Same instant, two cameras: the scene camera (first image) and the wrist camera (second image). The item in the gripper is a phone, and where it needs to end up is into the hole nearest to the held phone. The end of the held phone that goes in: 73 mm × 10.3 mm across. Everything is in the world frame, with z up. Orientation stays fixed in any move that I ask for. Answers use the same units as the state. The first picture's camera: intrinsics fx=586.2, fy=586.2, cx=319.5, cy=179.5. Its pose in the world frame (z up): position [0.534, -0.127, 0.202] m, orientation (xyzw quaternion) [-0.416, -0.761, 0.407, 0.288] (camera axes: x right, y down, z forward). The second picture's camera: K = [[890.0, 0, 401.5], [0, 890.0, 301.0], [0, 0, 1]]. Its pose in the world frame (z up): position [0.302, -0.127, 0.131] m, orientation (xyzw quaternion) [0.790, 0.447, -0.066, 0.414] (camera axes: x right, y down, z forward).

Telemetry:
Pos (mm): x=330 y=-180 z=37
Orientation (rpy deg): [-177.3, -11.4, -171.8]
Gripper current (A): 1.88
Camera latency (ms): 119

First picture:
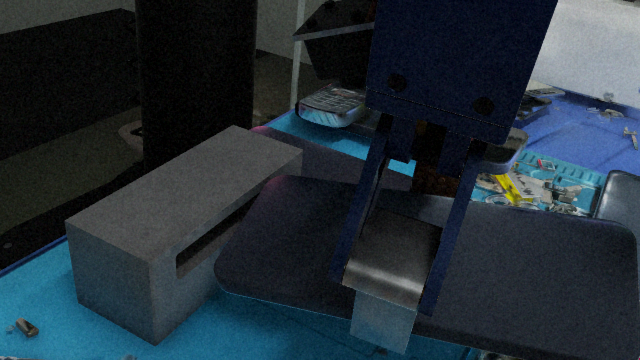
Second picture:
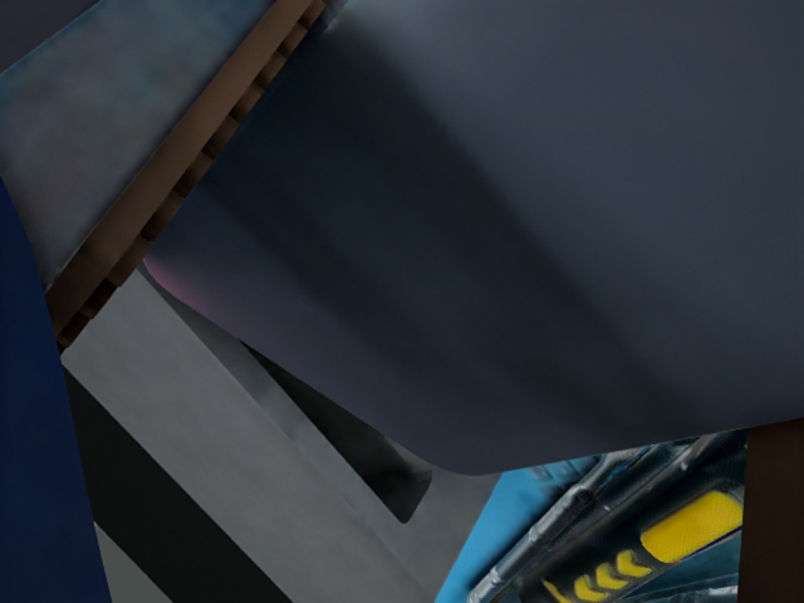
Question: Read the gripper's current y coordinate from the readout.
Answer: -180
